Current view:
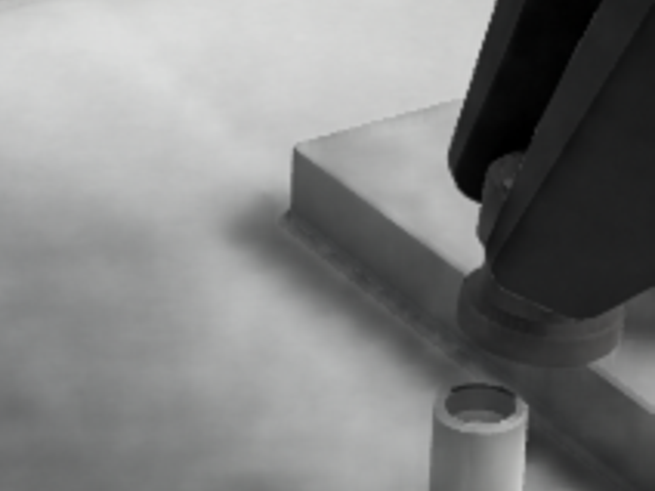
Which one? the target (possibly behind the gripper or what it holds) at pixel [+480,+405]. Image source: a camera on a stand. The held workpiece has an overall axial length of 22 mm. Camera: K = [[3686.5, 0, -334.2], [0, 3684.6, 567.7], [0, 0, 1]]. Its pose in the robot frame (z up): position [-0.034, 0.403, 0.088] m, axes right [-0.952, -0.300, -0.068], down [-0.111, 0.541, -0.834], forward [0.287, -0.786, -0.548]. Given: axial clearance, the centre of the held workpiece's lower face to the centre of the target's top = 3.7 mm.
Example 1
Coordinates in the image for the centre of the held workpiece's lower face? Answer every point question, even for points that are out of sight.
[536, 328]
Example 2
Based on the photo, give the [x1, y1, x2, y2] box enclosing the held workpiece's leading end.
[454, 288, 619, 370]
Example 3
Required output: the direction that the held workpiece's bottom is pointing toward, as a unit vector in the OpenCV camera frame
[-0.03, 0.83, 0.56]
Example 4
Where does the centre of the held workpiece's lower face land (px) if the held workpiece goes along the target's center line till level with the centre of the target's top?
[534, 364]
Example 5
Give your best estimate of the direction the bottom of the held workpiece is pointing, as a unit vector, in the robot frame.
[0.10, 0.02, -0.99]
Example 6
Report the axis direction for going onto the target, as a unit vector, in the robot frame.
[0.00, 0.00, -1.00]
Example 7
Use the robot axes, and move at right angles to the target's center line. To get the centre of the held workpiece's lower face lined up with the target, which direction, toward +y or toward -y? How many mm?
+y, 8.2 mm
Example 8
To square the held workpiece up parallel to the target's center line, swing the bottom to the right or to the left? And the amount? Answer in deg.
right, 6 deg
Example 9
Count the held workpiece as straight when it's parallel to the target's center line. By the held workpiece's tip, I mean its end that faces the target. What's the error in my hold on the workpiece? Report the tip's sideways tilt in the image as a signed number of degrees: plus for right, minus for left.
-6°
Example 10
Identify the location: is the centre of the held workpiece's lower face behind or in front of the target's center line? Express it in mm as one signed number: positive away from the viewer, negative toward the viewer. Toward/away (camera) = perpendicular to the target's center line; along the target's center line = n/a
7.9
